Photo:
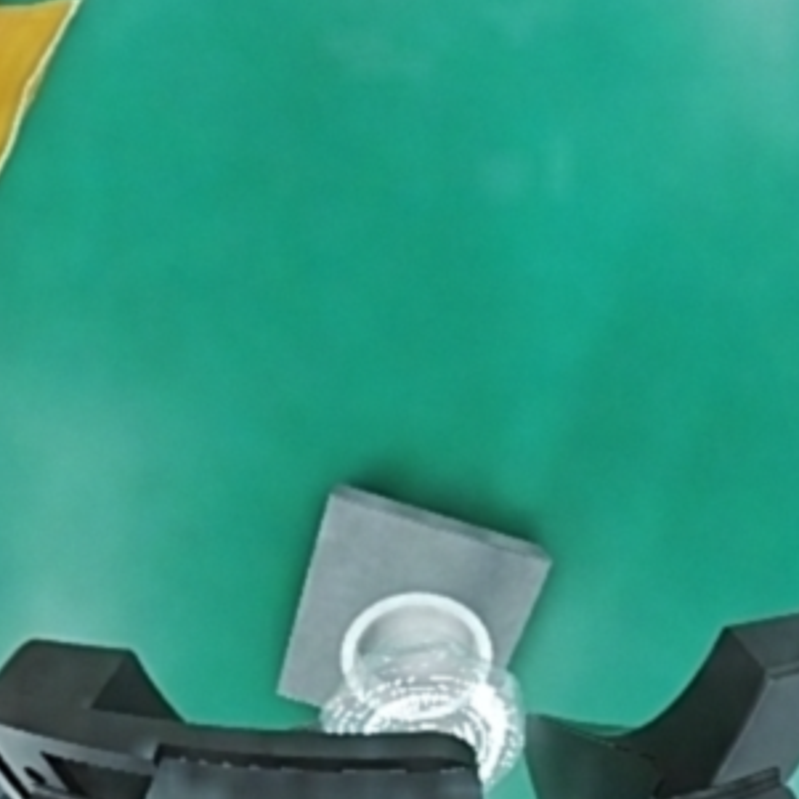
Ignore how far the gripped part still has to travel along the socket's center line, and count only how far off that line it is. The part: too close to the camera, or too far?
Too far

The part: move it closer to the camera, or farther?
Closer
